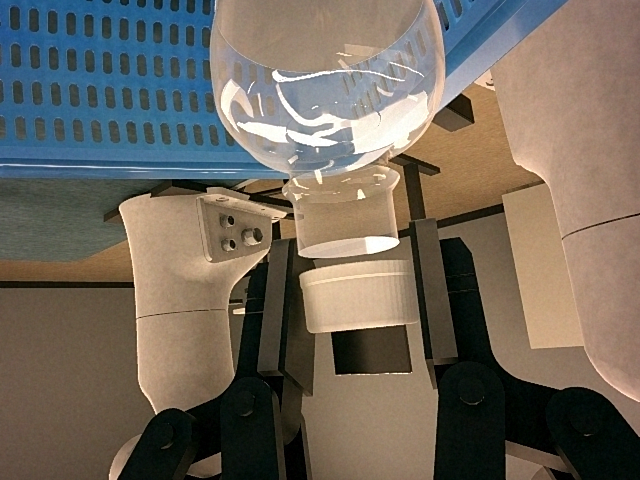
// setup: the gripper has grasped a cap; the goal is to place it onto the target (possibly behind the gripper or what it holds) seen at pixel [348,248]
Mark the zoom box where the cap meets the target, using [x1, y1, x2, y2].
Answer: [250, 210, 470, 430]
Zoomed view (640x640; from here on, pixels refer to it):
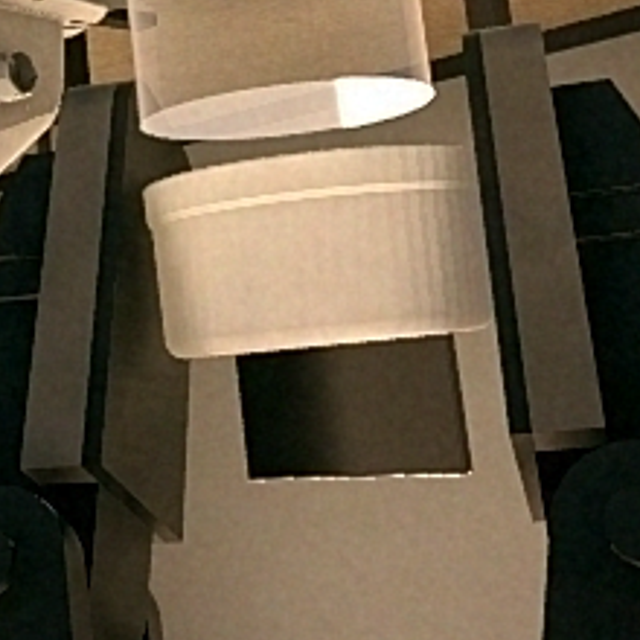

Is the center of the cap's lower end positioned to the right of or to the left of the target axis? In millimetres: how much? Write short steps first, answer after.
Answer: Leading end at (312, 174), target at (285, 112)
Gap along the axis ≈ 4.6 mm
Pushed straight on, it lands at (306, 124)
Its miss has a component of 18.7 px right
Scale that way ≈ 11.42 px/mm
Offset = 18.7 / 11.42 = 1.6 mm
Final answer: 1.6 mm right

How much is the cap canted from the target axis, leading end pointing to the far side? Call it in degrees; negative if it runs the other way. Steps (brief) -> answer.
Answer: If it were straight, the cap would be seen about 83° from end-on
It's seen about 83° from end-on
Its tail end leans 83 - 83 = 0°
Final answer: 0

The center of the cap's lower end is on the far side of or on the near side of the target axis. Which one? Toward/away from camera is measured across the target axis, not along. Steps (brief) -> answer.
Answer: Leading end at (312, 174), target at (285, 112)
Gap along the axis ≈ 4.6 mm
Pushed straight on, it lands at (306, 124)
Its miss has a component of 14.6 px to the far side
Scale that way ≈ 1.88 px/mm
Offset = 14.6 / 1.88 = 7.8 mm
Final answer: Far side
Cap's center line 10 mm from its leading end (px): (325, 286)
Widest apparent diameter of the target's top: 292 px
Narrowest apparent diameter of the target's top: 50 px
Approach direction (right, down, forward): [-0.11, -0.98, 0.19]
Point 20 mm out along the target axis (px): (314, 350)
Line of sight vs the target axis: 80°
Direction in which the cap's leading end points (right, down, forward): [-0.10, -0.98, 0.19]
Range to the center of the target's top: 11.5 cm
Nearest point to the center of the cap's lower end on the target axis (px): (292, 165)
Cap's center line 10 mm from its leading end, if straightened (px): (326, 286)
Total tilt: 1°
